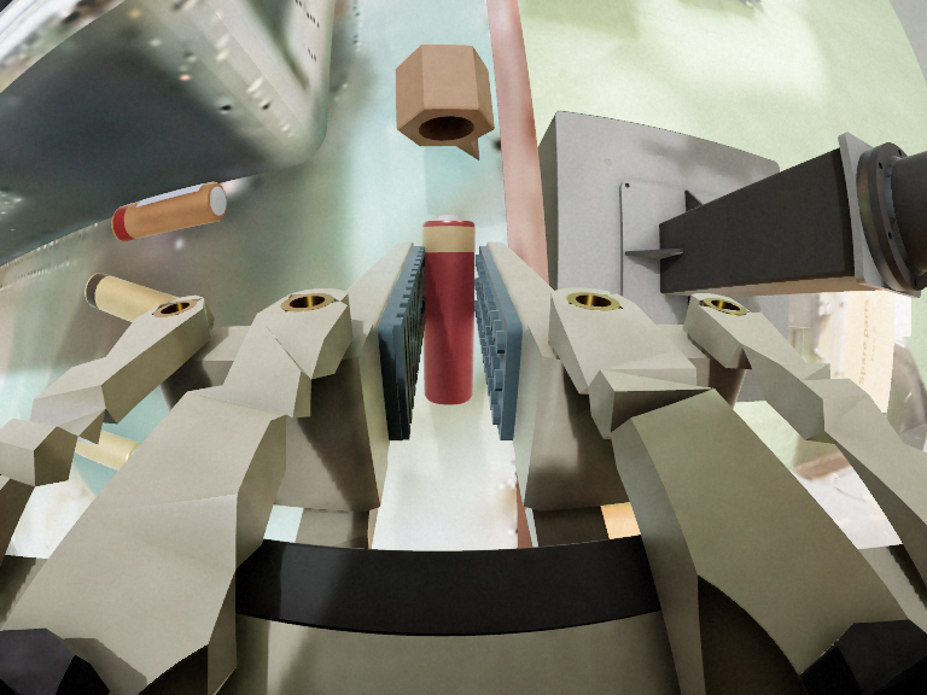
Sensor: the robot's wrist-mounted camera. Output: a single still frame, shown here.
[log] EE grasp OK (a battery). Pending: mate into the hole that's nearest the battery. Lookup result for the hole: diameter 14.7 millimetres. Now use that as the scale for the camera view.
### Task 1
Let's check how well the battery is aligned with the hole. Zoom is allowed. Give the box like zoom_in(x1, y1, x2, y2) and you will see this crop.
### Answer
zoom_in(220, 0, 640, 420)
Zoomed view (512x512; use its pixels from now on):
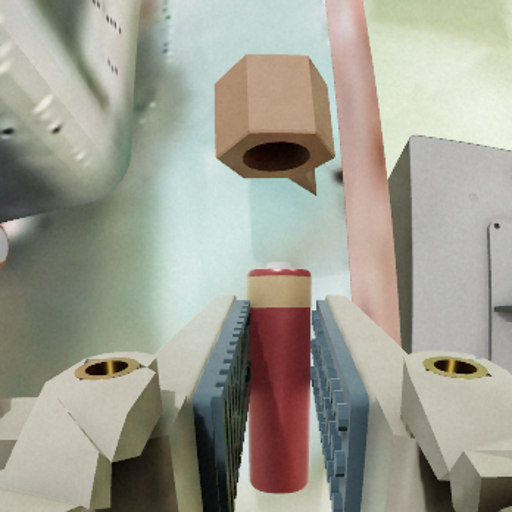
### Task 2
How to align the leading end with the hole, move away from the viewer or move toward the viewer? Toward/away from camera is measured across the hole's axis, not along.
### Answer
toward
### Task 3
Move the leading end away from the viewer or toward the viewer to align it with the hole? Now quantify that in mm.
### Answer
3.8 mm toward
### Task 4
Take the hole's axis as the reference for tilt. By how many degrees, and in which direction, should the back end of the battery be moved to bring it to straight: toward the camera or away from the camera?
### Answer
10°, toward the camera
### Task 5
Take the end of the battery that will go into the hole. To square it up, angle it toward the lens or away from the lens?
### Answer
Away from the lens
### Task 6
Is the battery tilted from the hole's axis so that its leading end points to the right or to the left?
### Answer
right
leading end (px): (279, 263)
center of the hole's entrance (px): (276, 157)
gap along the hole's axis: 23.7 mm
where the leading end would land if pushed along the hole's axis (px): (272, 165)
